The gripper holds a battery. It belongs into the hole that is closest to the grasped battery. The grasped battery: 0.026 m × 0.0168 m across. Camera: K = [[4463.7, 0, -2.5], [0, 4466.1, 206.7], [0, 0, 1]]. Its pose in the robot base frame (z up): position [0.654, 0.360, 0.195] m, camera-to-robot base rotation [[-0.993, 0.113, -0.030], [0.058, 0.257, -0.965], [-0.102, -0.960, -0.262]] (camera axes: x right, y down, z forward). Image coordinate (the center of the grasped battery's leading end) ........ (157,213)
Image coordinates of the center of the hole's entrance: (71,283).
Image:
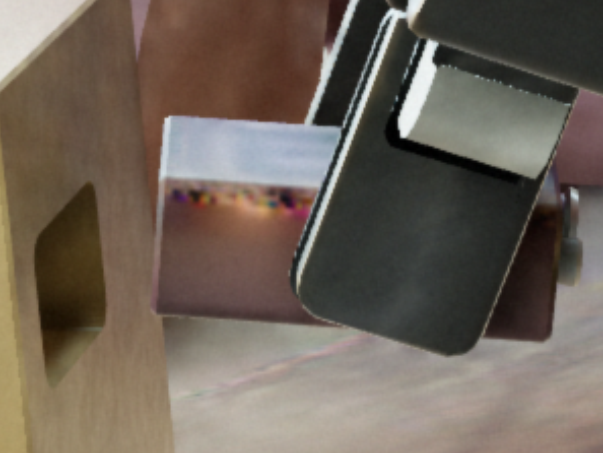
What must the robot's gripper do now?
Tilt the battery's back end 5° toward the top of the picture and 14° nearer to the camera, pivoting on its leading end. Roll it 3° clockwise, as seen from its back end. Shift the battery 8 mm toward the bottom of the picture and 4 mm nearer to the camera. Then push it straight in.
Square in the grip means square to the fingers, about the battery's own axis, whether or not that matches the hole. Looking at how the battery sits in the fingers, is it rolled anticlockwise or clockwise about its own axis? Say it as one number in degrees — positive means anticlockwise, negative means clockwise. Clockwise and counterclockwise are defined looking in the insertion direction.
-4
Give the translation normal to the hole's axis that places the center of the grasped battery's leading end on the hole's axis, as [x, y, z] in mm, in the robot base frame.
[2.1, 6.1, -6.2]
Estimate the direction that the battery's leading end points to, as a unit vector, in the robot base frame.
[0.98, -0.12, 0.16]
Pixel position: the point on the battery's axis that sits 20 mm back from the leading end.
(332,225)
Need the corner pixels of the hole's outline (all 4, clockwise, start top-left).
(93,174), (108,322), (47,396), (31,242)
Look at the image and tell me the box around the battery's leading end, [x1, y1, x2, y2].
[149, 108, 165, 322]
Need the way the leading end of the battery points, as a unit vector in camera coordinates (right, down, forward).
[-1.00, -0.07, 0.04]
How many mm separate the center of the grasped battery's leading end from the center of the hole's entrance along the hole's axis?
9 mm
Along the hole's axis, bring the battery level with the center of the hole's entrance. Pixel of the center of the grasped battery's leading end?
(80,215)
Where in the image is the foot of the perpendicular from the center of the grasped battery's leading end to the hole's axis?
(148,282)
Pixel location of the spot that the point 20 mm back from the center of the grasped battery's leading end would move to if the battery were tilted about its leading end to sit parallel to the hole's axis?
(328,209)
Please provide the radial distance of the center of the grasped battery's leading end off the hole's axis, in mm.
9
